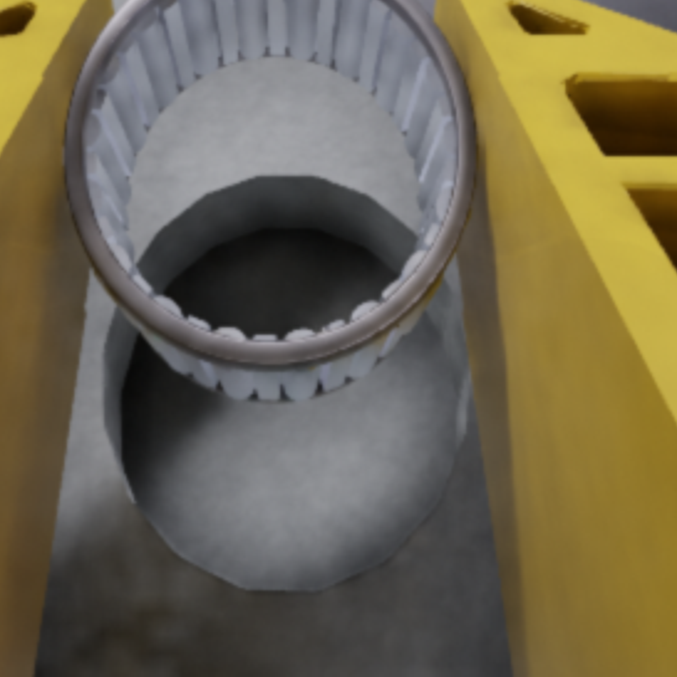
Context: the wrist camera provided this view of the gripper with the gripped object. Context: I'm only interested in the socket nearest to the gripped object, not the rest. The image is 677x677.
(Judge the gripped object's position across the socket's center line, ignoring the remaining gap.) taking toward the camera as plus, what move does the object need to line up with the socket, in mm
+8 mm

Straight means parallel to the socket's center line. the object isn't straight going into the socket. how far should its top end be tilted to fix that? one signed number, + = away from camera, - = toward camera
+9.7°

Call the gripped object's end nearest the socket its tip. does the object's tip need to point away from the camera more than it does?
no
